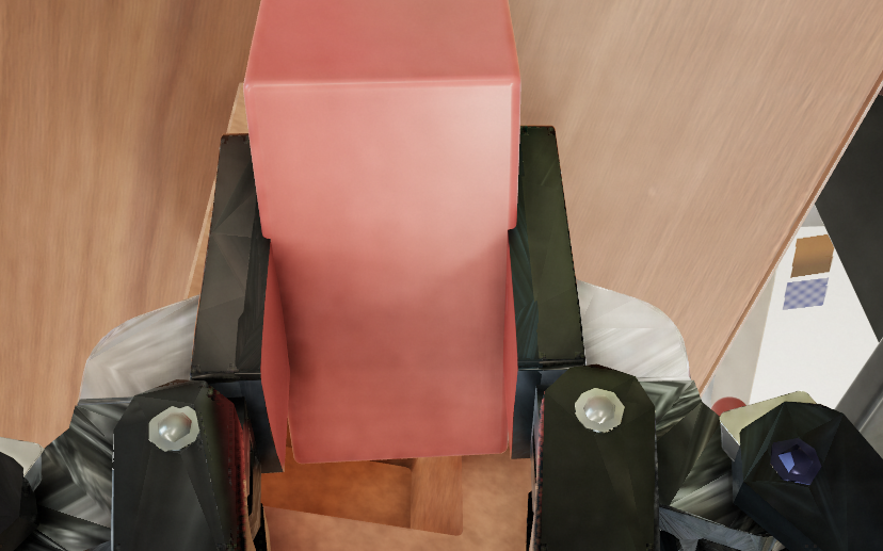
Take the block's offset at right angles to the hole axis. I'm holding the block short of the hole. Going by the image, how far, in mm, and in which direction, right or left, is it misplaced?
4.6 mm, right
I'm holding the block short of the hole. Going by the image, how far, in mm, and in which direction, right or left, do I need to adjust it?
4.6 mm, left
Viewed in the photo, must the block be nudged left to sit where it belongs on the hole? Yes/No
Yes
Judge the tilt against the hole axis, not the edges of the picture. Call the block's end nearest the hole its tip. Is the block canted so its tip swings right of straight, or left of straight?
Right
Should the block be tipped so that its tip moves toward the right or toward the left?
Its tip should move toward the left.
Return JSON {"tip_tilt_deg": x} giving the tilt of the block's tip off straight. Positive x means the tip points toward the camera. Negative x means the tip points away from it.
{"tip_tilt_deg": -3.5}
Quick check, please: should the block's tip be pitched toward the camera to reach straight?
Yes
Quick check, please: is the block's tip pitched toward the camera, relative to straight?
No
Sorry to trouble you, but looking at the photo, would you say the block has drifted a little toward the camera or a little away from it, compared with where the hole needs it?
away
